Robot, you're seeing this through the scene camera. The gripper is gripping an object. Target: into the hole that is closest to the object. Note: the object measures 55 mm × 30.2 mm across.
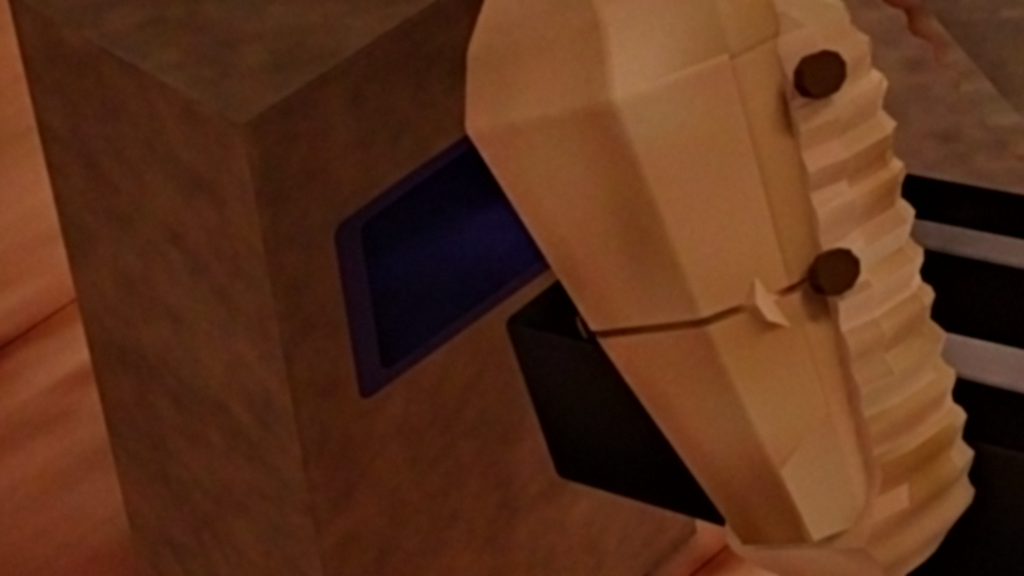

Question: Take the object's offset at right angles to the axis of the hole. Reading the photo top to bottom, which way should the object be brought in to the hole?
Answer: Toward the top

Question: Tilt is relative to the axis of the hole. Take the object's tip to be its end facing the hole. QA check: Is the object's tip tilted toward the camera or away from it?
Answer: The tip is tilted 11° away from the camera.

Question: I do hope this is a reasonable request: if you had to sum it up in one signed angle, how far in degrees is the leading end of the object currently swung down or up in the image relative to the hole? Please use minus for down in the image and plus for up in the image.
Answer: -11°

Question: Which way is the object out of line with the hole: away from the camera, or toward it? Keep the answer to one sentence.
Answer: It is out of line away from the camera.

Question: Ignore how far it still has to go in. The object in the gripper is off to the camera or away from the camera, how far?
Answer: Away from the camera, 1.2 mm.
